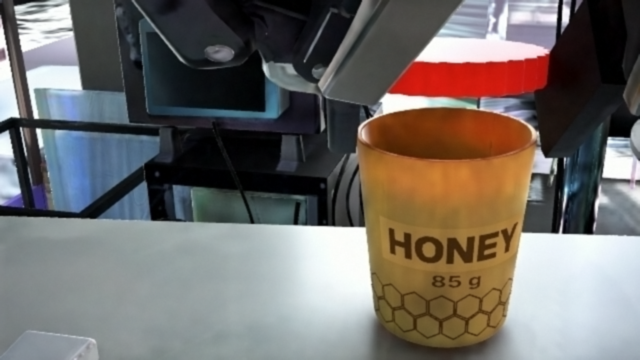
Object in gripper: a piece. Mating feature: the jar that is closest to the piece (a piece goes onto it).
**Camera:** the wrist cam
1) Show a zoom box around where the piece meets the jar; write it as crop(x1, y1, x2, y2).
crop(250, 0, 610, 360)
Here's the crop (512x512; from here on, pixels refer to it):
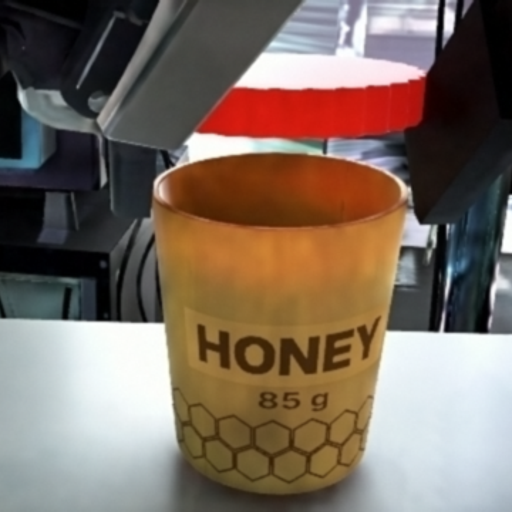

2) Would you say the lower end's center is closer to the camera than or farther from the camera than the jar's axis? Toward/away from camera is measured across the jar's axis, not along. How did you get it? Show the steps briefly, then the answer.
Lower end at (275, 112), jar at (276, 185)
Gap along the axis ≈ 12.2 mm
Pushed straight on, it lands at (273, 178)
Its miss has a component of 6.1 px farther from the camera
Scale that way ≈ 1.7 px/mm
Offset = 6.1 / 1.7 = 3.6 mm
Final answer: farther

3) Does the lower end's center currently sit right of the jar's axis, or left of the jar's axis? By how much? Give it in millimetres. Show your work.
Lower end at (275, 112), jar at (276, 185)
Gap along the axis ≈ 12.2 mm
Pushed straight on, it lands at (273, 178)
Its miss has a component of 3.9 px left
Scale that way ≈ 5.66 px/mm
Offset = 3.9 / 5.66 = 0.7 mm
Final answer: 0.7 mm left

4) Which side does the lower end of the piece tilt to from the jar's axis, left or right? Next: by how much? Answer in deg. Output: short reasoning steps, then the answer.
Lower end at (275, 112)
10 mm back along its center line: (278, 55)
If it were straight, that would be at (277, 55)
The difference has a component of 0.6 px right
At about 5.87 px/mm, that's 0.6 / 5.87 = 0.1 mm
Its top leans asin(0.1 / 10) = 1° that way, so its lower end points left
Final answer: 1° left

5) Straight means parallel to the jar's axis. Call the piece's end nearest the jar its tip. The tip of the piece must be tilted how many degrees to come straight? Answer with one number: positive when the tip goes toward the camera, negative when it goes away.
-4°

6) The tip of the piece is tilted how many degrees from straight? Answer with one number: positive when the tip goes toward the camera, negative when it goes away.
+4°
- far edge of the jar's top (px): (278, 149)
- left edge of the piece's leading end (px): (134, 109)
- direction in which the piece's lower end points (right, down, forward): [0.01, 0.95, 0.31]
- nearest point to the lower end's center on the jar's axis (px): (279, 117)
